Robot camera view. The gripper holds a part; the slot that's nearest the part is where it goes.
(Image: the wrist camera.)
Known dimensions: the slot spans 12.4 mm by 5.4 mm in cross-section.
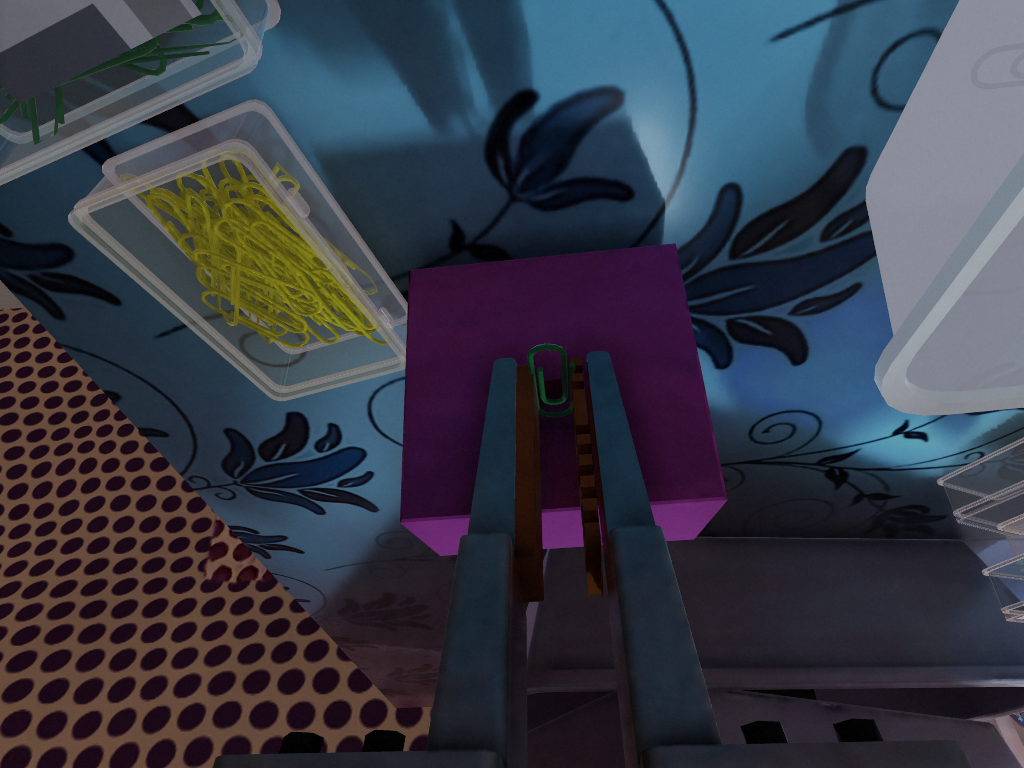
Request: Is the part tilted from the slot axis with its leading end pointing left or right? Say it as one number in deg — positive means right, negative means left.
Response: -1
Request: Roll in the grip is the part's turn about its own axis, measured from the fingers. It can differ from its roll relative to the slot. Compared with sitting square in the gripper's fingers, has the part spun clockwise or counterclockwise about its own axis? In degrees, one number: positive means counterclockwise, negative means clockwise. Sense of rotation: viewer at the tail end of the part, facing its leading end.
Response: -1
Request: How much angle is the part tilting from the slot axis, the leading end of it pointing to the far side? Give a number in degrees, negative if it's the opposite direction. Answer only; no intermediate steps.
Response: -1
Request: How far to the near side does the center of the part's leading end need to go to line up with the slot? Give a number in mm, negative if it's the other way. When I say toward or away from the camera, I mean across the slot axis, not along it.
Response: -6
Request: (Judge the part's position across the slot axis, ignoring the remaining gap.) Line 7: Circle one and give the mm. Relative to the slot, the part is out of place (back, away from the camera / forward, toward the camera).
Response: Forward, toward the camera, 6 mm
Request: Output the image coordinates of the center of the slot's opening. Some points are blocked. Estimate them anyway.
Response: (541, 392)
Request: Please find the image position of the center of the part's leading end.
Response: (555, 415)
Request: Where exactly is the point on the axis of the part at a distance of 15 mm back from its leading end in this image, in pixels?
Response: (553, 383)
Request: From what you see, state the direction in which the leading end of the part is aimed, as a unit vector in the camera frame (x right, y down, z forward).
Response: [0.09, 0.44, 0.89]
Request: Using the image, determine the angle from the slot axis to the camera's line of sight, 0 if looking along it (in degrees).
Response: 25
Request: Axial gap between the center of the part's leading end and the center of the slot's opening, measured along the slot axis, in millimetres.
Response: 1 mm
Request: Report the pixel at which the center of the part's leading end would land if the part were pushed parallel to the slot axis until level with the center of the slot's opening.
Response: (555, 418)
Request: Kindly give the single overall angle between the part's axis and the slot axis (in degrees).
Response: 1
